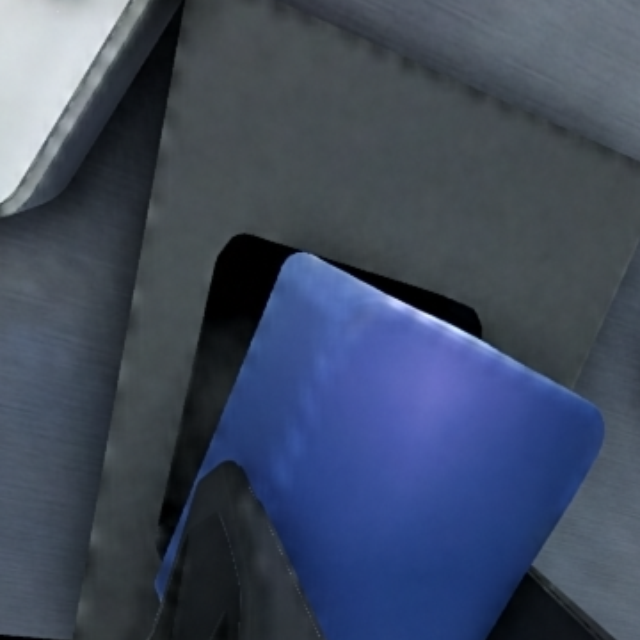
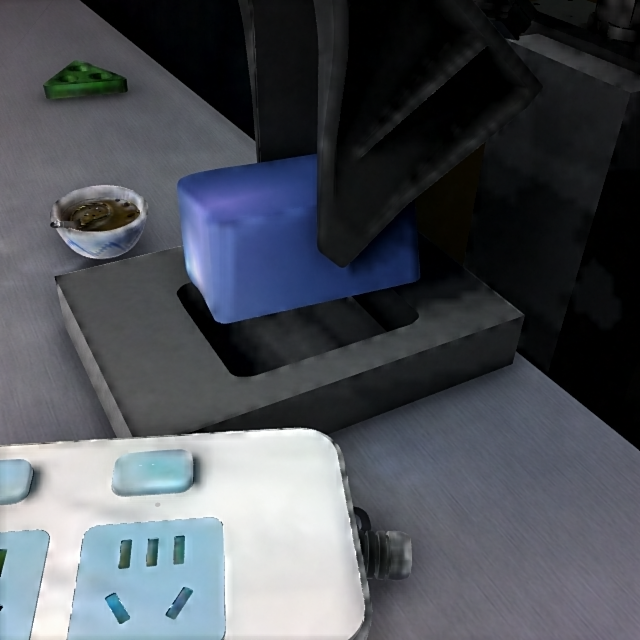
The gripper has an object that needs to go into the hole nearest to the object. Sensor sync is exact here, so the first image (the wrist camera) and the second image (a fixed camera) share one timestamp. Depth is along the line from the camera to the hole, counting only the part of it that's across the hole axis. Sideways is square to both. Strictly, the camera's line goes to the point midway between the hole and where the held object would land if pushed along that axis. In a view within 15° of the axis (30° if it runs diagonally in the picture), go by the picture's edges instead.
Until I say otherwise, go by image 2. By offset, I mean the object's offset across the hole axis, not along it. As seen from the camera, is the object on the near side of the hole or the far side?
far
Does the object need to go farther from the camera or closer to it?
Closer to the camera, by 3 mm.
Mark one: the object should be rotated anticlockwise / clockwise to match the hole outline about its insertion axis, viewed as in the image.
anticlockwise
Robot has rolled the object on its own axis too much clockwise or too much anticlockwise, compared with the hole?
clockwise
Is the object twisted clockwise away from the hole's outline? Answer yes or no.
Yes
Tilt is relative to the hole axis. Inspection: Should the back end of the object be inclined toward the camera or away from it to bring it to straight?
The back end should be inclined 10° toward the camera.
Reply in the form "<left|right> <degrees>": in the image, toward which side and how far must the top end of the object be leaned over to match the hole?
right 6
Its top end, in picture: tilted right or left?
left
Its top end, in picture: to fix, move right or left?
right
